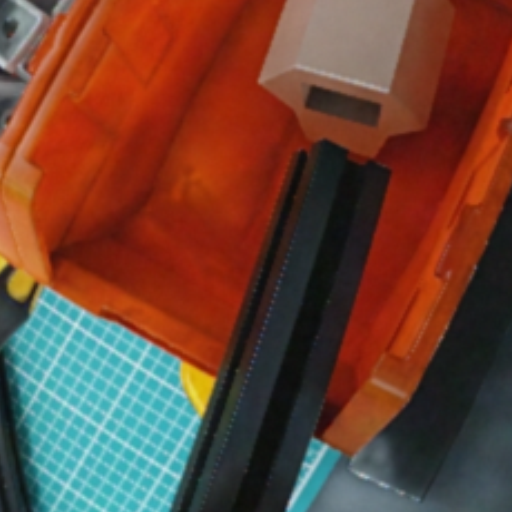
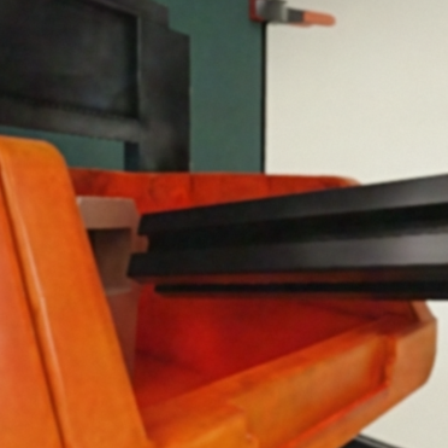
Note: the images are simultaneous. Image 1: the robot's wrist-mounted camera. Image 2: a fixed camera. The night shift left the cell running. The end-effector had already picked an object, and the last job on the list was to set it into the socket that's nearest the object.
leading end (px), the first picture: (340, 161)
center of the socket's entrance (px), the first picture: (340, 106)
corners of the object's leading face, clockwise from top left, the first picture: (290, 153), (324, 137), (394, 170), (354, 182)
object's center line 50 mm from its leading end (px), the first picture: (279, 354)
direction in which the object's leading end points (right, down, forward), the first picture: [0.31, -0.88, 0.36]
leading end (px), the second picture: (154, 256)
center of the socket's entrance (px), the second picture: (108, 261)
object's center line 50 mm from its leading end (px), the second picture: (318, 247)
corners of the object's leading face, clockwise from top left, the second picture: (141, 211), (179, 240), (166, 299), (125, 276)
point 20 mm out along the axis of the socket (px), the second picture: (158, 266)
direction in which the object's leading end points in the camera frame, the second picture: [-0.80, 0.09, 0.59]
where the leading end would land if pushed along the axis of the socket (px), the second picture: (118, 253)
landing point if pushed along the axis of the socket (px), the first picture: (357, 107)

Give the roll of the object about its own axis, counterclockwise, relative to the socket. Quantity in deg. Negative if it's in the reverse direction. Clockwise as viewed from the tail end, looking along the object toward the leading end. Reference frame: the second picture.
-27

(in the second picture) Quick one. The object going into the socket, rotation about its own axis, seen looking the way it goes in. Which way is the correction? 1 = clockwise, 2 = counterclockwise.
2

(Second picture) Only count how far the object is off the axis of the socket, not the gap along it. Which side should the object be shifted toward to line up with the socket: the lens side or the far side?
the lens side

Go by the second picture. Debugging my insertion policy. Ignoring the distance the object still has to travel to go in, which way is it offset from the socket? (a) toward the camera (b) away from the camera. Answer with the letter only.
b

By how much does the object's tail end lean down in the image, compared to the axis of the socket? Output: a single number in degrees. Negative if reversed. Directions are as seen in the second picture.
-6

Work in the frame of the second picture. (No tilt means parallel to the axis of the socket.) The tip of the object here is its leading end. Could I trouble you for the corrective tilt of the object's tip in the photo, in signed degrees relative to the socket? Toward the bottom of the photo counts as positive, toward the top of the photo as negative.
-6°

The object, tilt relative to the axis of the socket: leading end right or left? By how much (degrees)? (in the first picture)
0°

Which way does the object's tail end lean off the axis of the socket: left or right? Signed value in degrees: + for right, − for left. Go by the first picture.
0

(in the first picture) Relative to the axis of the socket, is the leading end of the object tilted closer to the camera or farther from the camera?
farther

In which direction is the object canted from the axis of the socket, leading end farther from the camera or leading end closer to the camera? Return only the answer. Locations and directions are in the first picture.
farther

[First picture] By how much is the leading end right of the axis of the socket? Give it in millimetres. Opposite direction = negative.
4.2

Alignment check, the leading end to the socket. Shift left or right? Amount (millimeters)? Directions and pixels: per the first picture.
left, 4.2 mm
